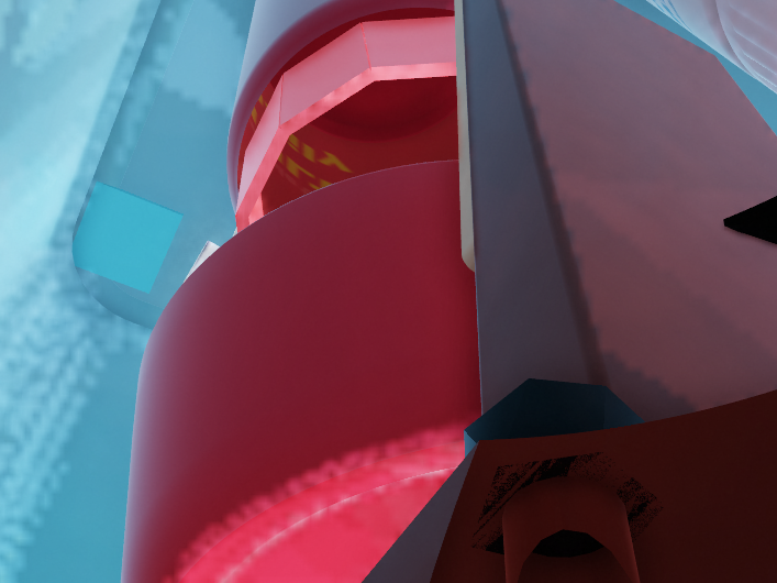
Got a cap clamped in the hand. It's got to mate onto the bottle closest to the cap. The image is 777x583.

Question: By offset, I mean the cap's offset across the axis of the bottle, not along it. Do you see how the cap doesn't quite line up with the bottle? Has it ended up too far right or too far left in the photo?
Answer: It's ended up too far left.

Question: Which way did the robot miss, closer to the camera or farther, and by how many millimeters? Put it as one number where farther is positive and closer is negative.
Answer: -0.8 mm

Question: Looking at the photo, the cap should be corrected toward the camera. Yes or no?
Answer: No

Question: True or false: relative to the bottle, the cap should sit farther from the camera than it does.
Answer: True

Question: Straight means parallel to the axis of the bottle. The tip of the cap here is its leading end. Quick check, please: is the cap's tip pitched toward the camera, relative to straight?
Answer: Yes

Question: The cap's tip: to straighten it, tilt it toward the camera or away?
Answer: Away, by 13°.
